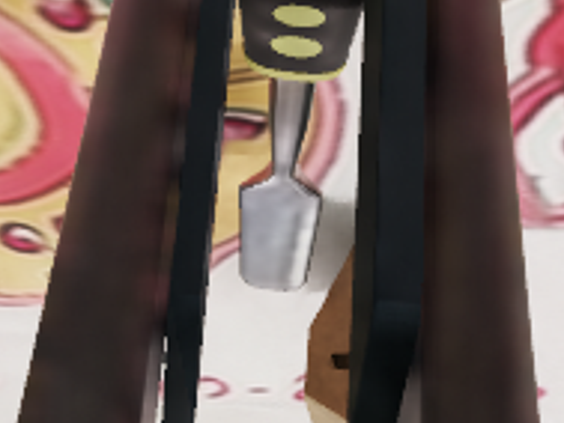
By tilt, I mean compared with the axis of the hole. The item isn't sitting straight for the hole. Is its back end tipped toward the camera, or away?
Toward
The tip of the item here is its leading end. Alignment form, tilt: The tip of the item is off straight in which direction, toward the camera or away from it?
The tip is off straight by 3° away from the camera.
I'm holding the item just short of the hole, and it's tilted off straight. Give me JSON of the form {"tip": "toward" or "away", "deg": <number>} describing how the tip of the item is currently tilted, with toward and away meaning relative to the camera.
{"tip": "away", "deg": 3}
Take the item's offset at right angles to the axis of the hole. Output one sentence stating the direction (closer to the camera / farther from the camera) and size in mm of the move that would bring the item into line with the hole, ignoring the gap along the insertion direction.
Move it 5.1 mm closer to the camera.
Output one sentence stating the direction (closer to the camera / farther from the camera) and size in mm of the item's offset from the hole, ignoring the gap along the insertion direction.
The item is 5.1 mm farther from the camera.
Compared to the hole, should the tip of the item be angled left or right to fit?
Right.
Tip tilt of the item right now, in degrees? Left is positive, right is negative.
+10°
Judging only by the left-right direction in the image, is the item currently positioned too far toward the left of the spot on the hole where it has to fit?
Yes
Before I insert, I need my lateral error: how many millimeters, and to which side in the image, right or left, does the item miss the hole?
7.8 mm, left
